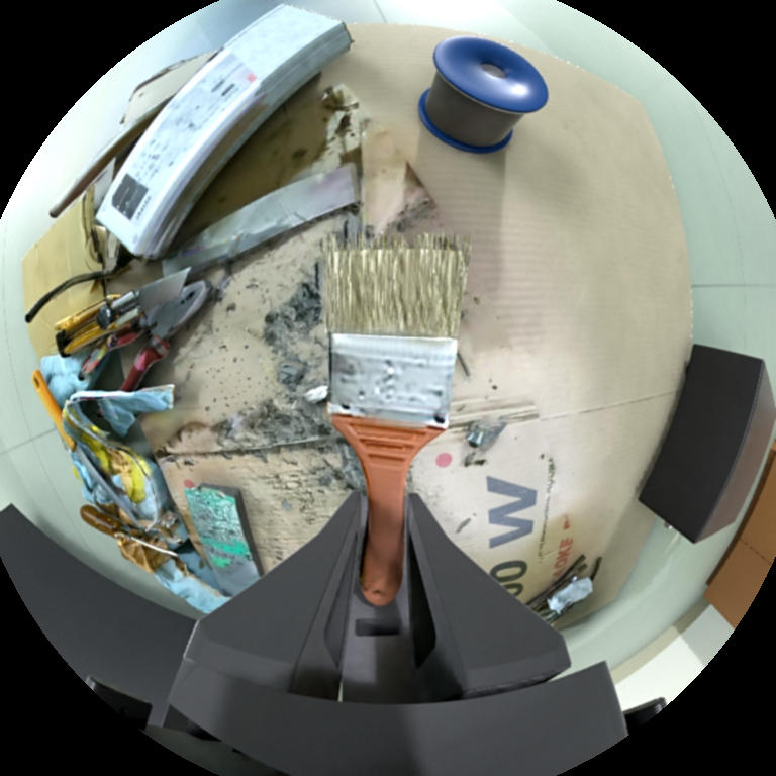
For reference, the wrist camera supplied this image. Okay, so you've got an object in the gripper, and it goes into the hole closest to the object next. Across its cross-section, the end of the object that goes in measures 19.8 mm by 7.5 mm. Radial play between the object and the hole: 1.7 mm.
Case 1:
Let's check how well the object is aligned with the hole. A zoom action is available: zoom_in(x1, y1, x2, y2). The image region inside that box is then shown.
zoom_in(250, 500, 450, 700)
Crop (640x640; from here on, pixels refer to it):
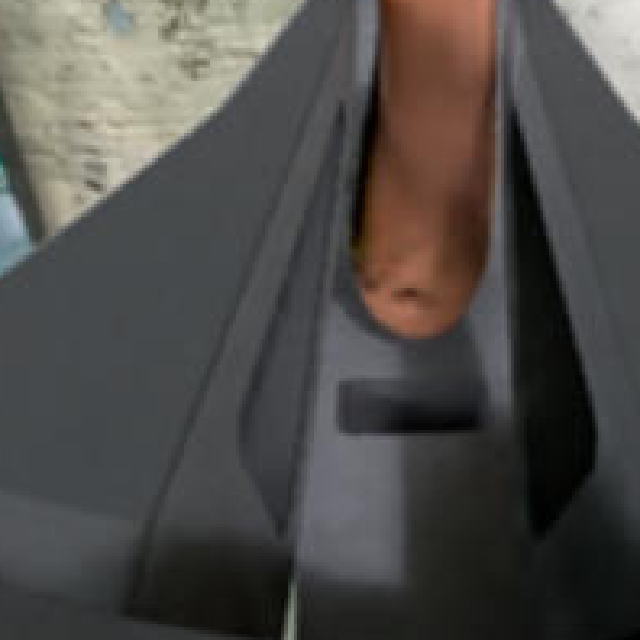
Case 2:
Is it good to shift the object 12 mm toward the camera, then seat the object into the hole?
Not yet. Twist the object 11° counterclockwise, as seen from its back end. Then make that move, and slide it straight in.
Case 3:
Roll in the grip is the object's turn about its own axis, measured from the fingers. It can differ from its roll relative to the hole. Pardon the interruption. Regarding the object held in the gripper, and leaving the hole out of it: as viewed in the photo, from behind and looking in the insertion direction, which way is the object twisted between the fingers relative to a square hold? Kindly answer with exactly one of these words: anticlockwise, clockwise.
clockwise
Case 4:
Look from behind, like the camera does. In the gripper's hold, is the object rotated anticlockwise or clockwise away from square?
It's rotated clockwise by 6 degrees.
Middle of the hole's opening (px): (413, 405)
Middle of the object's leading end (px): (415, 324)
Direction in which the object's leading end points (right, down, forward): [-0.04, 0.97, 0.24]
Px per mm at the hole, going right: 6.8
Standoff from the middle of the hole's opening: 6 mm
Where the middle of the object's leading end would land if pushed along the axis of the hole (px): (414, 342)
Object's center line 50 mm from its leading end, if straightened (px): (425, 102)
